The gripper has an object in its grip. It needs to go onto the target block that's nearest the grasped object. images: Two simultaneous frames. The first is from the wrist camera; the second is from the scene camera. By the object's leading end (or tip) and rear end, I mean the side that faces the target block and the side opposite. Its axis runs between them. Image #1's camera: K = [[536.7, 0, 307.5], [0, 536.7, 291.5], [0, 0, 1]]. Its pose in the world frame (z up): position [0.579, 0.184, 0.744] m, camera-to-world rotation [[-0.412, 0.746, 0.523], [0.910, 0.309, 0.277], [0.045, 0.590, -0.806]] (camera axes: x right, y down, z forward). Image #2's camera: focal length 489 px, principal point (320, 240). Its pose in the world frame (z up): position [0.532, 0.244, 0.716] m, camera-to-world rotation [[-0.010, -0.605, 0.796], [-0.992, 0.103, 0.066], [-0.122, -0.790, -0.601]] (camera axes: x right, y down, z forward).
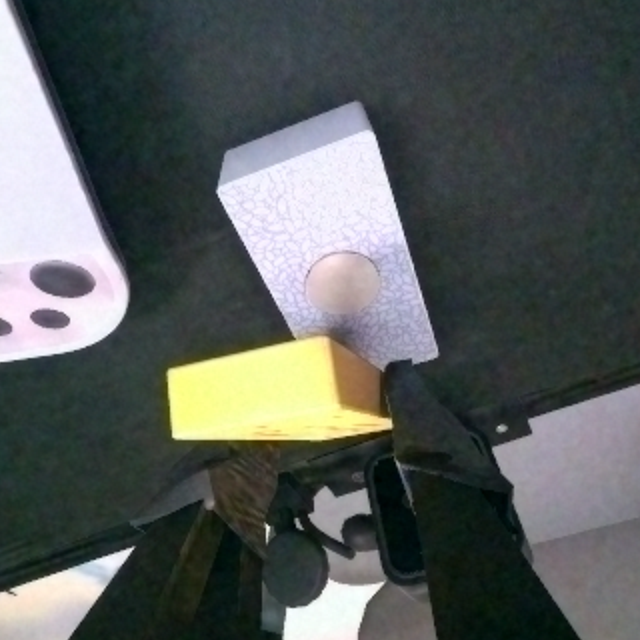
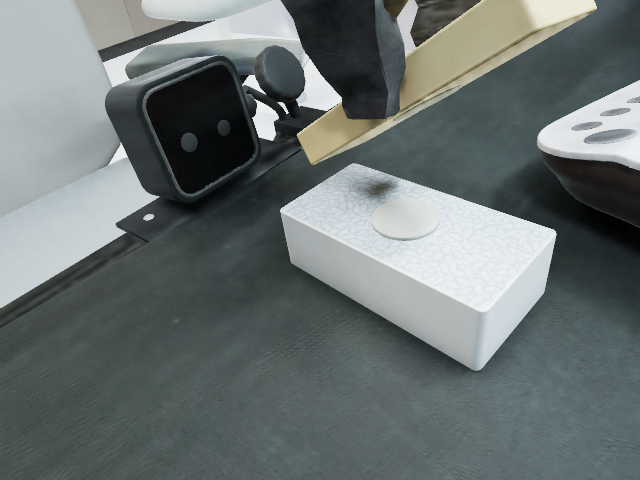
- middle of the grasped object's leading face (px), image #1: (318, 377)
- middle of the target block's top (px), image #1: (343, 285)
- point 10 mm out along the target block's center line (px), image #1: (347, 310)
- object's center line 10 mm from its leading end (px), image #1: (326, 427)
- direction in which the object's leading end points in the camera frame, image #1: [-0.15, -0.94, 0.31]
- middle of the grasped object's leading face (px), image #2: (427, 104)
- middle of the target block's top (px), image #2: (405, 216)
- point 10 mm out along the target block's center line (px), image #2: (404, 186)
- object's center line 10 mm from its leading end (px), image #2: (410, 67)
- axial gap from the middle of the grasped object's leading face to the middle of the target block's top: 3.00 cm
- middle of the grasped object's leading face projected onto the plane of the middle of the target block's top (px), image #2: (426, 205)
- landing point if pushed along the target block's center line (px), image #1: (311, 290)

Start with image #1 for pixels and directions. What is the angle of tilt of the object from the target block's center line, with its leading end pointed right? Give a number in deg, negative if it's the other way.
-2

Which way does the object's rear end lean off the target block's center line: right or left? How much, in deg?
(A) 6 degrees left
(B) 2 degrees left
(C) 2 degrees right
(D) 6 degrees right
C

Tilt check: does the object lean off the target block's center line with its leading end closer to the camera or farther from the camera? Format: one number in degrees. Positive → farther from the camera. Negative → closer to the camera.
-36
